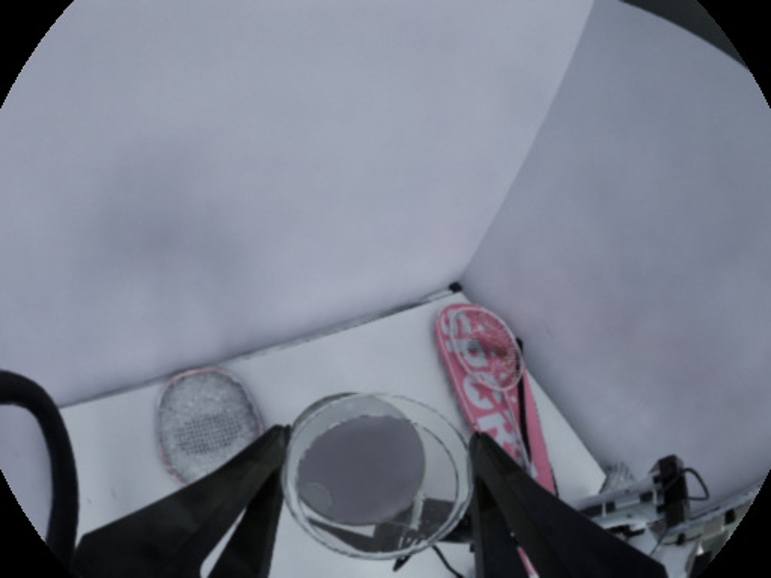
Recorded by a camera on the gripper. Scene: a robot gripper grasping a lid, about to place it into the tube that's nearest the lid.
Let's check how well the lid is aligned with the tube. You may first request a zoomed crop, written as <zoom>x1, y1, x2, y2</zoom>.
<zoom>230, 308, 500, 578</zoom>
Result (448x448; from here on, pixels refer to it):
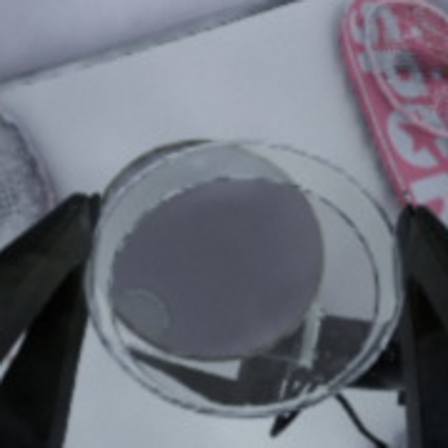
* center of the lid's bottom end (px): (243, 284)
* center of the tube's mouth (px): (212, 245)
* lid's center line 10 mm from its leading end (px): (244, 268)
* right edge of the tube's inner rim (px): (321, 251)
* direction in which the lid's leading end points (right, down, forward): [-0.03, 0.85, 0.53]
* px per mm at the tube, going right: 3.7
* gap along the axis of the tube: 19 mm
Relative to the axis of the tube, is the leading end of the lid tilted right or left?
right
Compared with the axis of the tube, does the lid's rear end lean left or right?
left
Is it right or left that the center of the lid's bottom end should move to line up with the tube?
left
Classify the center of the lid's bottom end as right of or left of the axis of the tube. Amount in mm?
right, 4 mm
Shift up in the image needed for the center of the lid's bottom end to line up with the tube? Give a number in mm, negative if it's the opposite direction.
13
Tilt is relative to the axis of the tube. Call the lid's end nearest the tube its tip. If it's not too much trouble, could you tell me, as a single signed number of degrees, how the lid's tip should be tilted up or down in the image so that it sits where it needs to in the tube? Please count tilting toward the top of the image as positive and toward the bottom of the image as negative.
+12°
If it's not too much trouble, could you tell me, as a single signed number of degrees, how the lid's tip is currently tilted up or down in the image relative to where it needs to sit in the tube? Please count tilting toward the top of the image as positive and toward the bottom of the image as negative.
-12°
